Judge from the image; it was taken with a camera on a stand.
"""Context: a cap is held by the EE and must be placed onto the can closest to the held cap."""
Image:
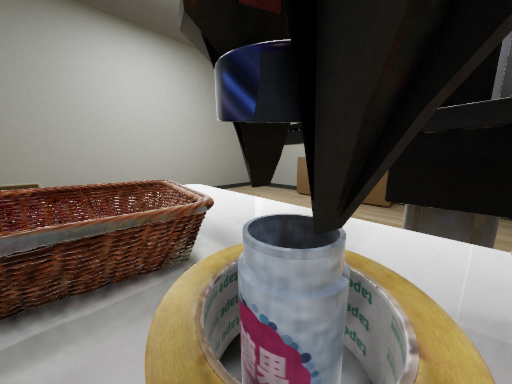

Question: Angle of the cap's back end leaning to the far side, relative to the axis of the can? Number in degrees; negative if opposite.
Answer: -10.2

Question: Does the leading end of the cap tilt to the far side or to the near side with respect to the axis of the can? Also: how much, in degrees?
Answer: 10.2° to the far side

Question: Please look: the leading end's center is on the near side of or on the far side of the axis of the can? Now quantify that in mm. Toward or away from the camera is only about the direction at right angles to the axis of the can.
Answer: 0.8 mm to the near side

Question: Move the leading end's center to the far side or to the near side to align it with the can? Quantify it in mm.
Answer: 0.8 mm to the far side

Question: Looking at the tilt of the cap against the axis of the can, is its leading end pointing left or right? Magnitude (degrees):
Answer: 2.8° left

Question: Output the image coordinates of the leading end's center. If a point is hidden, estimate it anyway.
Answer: (286,121)

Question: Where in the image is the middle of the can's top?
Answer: (291,227)

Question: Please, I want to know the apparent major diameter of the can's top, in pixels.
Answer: 103

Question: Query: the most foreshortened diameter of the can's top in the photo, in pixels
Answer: 38

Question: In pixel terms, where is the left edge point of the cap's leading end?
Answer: (221,121)

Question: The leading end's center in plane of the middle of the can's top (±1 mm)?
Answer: no

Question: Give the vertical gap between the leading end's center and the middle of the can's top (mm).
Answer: 40.8

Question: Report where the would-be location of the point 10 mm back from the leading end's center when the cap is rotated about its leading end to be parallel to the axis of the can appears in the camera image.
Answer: (286,92)

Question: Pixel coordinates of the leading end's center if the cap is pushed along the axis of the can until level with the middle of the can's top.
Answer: (284,228)

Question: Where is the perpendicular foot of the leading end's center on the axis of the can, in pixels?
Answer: (294,121)

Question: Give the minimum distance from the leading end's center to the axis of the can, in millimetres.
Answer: 3.0
